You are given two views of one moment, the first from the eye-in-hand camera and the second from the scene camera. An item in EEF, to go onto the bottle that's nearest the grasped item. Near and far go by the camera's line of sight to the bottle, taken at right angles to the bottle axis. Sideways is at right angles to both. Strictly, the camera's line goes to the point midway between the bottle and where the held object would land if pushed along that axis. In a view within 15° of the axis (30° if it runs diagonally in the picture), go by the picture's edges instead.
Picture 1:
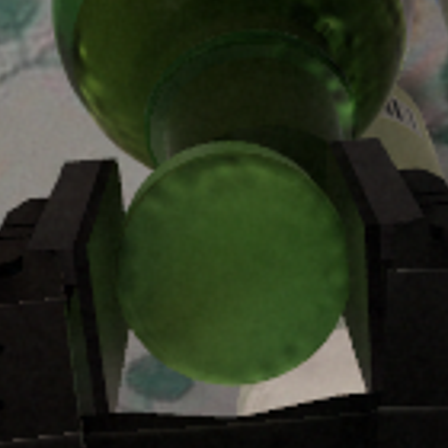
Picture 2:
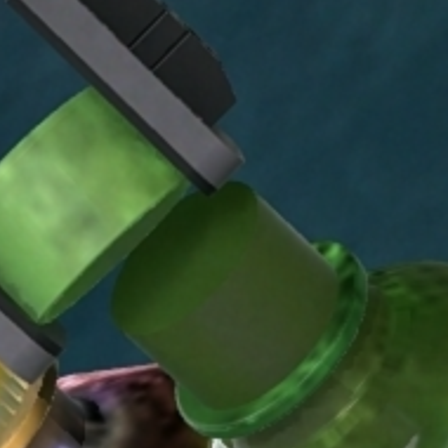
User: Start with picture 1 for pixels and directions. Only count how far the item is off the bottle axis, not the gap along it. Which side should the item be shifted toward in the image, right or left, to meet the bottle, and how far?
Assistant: Right, 5 mm
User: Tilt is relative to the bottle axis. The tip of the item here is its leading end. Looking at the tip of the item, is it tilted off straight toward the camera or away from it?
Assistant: Away
